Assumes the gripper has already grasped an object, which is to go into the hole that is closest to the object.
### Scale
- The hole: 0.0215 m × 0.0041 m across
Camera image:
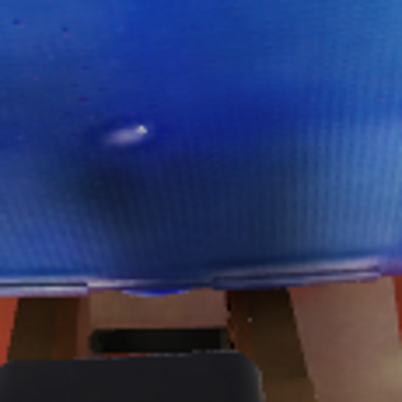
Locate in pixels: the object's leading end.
(157, 288)
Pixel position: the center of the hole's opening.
(162, 340)
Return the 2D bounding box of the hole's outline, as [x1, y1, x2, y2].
[97, 327, 227, 352]
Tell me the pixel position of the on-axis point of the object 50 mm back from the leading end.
(144, 101)
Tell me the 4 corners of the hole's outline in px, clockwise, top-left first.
(98, 330), (226, 327), (227, 350), (97, 352)
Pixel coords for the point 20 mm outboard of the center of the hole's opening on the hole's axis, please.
(158, 286)
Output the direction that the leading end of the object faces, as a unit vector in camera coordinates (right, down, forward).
[0.07, 0.69, 0.72]
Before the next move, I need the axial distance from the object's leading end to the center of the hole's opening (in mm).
16.0 mm
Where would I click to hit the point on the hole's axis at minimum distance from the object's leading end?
(158, 298)
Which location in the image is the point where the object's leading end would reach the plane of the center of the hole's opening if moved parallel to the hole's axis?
(161, 331)
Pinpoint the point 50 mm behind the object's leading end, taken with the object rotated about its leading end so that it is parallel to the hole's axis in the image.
(142, 95)
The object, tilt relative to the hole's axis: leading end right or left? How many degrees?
0°
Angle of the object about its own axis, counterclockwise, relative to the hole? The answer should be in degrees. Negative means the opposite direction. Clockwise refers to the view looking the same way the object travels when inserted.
1
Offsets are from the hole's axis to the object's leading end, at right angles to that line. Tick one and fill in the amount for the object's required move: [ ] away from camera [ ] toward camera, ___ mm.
Toward camera, 1.7 mm
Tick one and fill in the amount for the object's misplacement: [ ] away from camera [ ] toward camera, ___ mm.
Away from camera, 1.7 mm
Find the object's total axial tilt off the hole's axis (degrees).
1°
